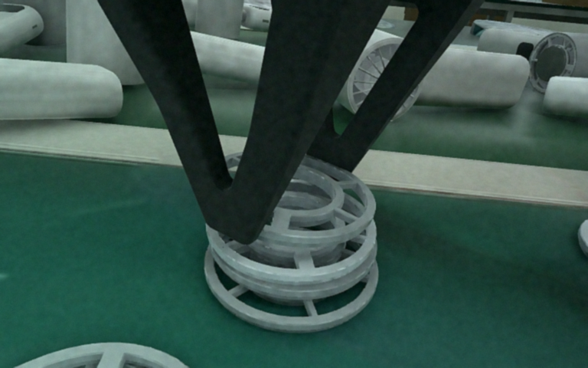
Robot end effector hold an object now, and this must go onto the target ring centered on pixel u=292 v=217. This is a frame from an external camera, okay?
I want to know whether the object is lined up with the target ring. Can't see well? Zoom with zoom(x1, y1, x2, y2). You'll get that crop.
zoom(170, 0, 520, 350)
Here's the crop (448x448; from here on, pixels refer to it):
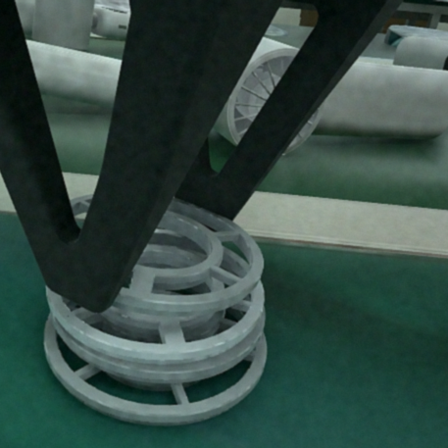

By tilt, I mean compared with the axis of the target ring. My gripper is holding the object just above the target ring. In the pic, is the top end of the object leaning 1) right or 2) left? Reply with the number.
1

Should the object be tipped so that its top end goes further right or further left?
left

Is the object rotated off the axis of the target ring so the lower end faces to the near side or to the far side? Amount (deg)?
Near side, 1.2 deg

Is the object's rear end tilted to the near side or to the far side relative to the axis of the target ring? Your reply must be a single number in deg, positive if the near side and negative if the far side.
-1.2

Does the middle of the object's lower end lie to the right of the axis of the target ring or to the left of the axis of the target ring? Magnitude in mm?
Left, 1.8 mm

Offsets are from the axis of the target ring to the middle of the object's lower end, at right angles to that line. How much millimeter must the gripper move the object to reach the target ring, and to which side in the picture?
1.8 mm to the right
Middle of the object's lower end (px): (151, 253)
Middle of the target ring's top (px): (156, 277)
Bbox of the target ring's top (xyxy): [45, 226, 264, 351]
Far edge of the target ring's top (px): (160, 227)
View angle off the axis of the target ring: 56.8 deg
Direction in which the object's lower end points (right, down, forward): [-0.16, 0.87, 0.46]
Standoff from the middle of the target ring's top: 6.0 mm
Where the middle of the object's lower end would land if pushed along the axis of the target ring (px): (149, 274)
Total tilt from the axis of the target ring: 4.7 deg
